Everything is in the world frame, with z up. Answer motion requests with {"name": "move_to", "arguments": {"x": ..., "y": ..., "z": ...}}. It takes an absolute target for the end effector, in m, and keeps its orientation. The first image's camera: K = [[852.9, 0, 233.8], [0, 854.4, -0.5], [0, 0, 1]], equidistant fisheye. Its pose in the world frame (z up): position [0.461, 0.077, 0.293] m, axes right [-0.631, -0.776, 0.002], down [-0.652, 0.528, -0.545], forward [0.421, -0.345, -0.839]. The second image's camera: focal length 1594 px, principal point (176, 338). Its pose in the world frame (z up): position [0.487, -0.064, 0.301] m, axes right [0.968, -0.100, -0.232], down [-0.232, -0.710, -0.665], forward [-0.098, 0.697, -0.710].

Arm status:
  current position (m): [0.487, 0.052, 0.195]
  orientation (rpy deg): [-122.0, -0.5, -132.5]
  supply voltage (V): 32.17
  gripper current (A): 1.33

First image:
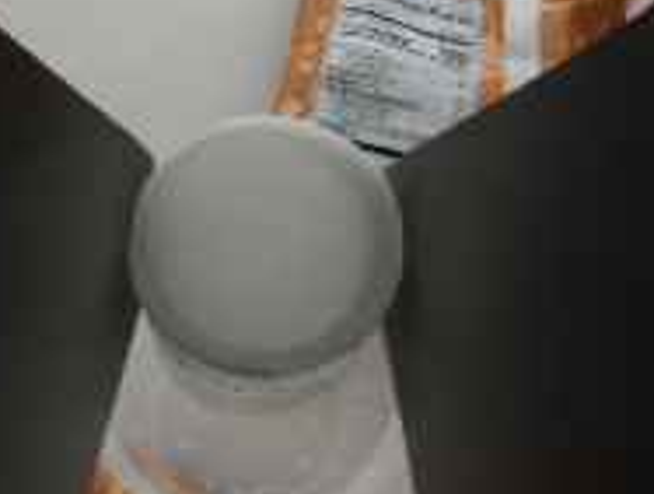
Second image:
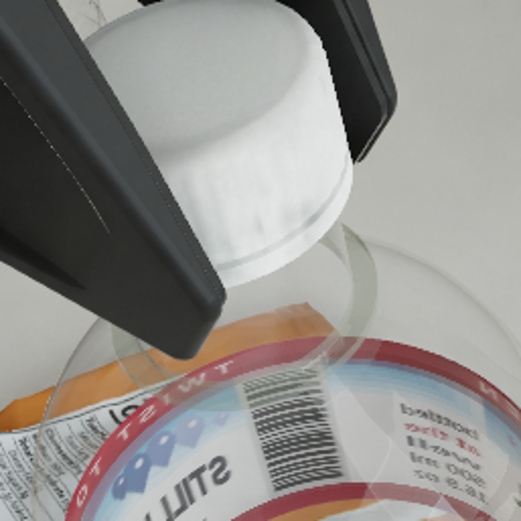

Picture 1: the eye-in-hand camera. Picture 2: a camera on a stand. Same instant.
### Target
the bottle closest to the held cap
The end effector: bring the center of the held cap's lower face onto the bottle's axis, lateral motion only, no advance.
{"name": "move_to", "arguments": {"x": 0.487, "y": 0.052, "z": 0.195}}
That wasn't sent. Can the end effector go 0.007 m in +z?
{"name": "move_to", "arguments": {"x": 0.487, "y": 0.052, "z": 0.202}}
